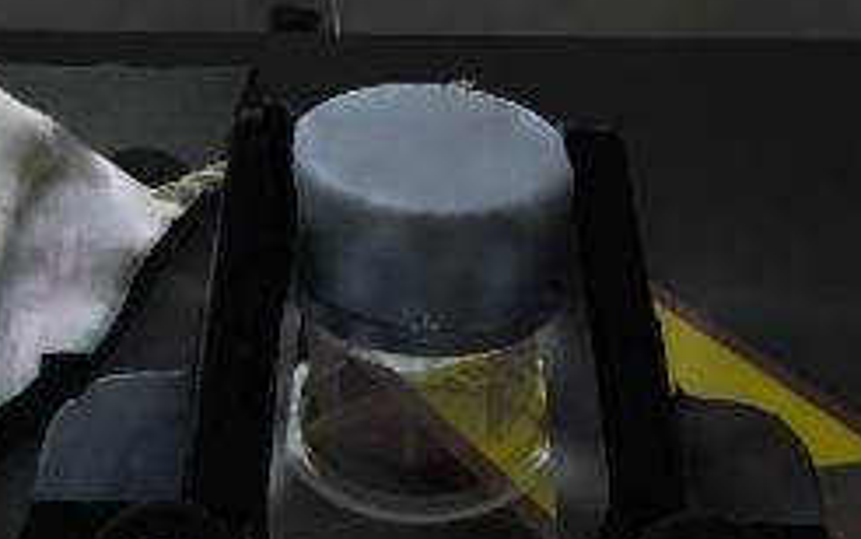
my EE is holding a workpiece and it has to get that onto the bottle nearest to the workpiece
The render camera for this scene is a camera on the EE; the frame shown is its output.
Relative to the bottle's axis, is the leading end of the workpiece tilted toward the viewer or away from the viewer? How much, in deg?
toward, 1 degree
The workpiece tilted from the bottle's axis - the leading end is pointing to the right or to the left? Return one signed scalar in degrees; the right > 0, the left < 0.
-6
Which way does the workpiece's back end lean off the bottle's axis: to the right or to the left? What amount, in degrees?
right, 6 degrees
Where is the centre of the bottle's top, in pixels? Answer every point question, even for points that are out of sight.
(419, 296)
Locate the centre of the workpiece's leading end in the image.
(422, 269)
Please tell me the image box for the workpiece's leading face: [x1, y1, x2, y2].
[278, 195, 565, 360]
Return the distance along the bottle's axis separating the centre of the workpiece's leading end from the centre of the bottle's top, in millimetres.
2.1 mm
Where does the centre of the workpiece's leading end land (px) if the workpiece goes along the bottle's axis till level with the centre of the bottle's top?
(422, 287)
